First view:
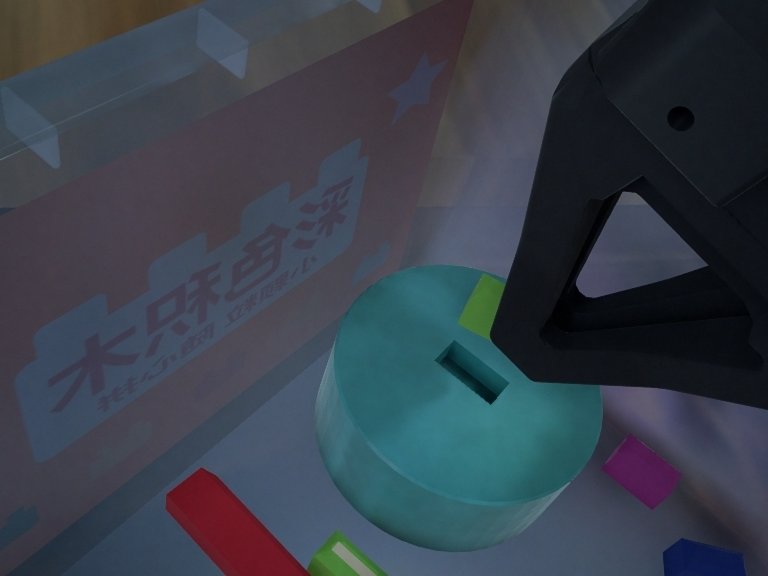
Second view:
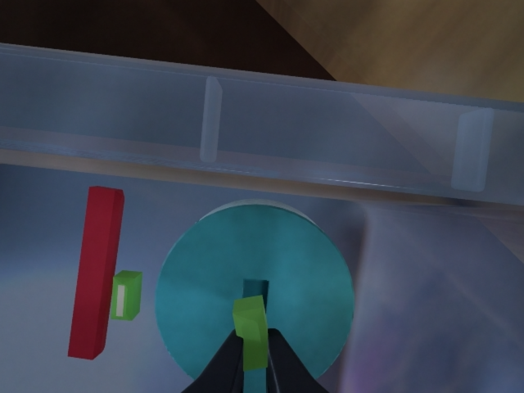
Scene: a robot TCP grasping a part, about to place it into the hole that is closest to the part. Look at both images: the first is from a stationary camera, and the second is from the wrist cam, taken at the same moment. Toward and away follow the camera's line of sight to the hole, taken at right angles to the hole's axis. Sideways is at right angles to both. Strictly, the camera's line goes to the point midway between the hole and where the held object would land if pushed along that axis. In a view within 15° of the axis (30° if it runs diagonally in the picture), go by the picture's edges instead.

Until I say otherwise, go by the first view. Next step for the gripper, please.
Roll the part 15° clockwise, as seen from its tail end. Then push it straight in.
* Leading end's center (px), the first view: (495, 328)
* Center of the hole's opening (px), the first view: (472, 371)
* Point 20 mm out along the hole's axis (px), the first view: (500, 323)
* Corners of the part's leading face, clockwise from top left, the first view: (468, 299), (533, 332), (523, 358), (457, 323)
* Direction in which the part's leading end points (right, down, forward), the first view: [-0.25, 0.60, 0.76]
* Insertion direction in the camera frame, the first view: [-0.23, 0.61, 0.76]
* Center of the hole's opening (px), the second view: (254, 304)
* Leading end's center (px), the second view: (253, 324)
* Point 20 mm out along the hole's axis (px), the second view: (253, 328)
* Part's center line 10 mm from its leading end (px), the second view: (252, 340)
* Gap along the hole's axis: 17.8 mm
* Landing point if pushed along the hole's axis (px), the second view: (254, 303)
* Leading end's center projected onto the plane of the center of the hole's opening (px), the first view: (470, 370)
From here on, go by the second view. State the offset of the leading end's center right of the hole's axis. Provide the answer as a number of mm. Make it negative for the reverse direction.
-0.1
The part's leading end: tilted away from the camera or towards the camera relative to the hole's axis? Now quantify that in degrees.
Towards, 2°
